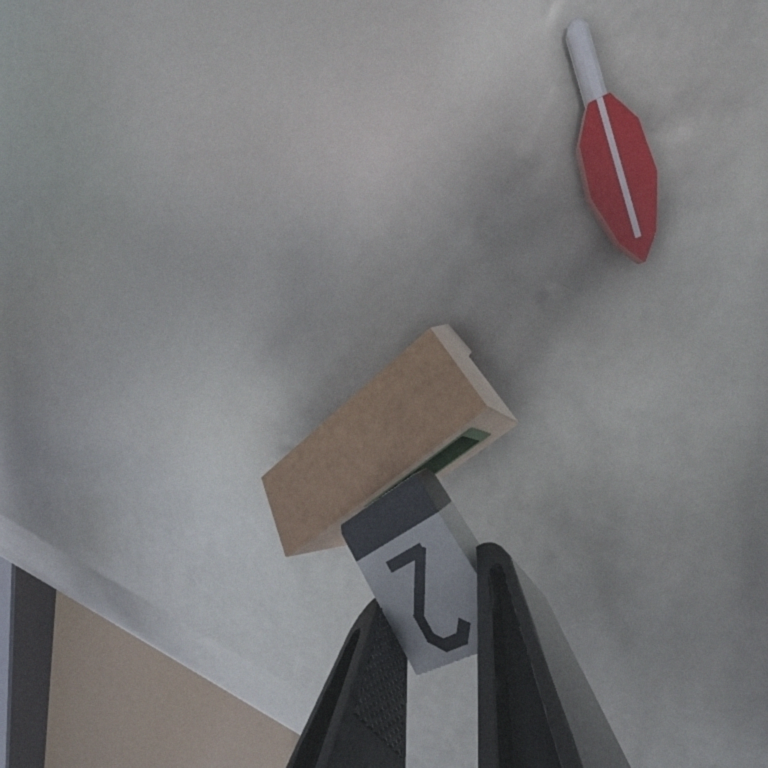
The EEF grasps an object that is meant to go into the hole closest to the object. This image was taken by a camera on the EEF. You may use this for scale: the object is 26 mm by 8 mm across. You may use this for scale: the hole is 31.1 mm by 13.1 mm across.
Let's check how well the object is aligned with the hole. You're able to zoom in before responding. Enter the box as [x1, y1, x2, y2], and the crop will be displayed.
[90, 280, 560, 750]
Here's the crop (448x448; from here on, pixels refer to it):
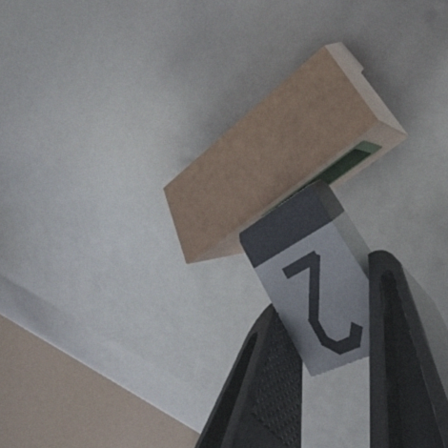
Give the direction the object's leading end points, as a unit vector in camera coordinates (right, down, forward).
[-0.52, -0.80, 0.29]
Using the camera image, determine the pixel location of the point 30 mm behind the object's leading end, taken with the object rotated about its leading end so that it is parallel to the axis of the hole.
(341, 339)
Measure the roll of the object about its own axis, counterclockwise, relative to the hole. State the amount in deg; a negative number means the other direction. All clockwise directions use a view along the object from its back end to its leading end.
5.8
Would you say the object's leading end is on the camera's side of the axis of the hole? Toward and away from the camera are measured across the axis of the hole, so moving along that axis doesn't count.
yes
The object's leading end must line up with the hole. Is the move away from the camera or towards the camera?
away
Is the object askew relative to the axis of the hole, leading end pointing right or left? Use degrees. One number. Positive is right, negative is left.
-4.0
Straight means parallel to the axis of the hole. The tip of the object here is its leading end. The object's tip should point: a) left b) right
b
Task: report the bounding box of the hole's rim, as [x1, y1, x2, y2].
[271, 148, 371, 210]
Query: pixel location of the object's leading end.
(278, 206)
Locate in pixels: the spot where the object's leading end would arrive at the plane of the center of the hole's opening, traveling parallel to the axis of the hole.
(270, 190)
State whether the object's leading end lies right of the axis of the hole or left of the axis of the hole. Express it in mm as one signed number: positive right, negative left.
-13
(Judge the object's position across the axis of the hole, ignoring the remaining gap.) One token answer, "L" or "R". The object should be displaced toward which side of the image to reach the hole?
R
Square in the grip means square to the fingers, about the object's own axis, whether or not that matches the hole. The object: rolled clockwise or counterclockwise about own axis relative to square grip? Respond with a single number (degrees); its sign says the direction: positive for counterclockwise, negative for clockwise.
6.5
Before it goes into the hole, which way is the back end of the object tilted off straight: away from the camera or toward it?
The back end is tilted 12.6° away from the camera.
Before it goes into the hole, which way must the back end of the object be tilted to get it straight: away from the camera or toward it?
The back end must be tilted 12.6° toward the camera.
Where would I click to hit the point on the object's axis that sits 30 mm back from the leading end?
(348, 327)
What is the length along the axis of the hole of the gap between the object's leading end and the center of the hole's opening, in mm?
5 mm
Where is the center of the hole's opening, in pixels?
(321, 181)
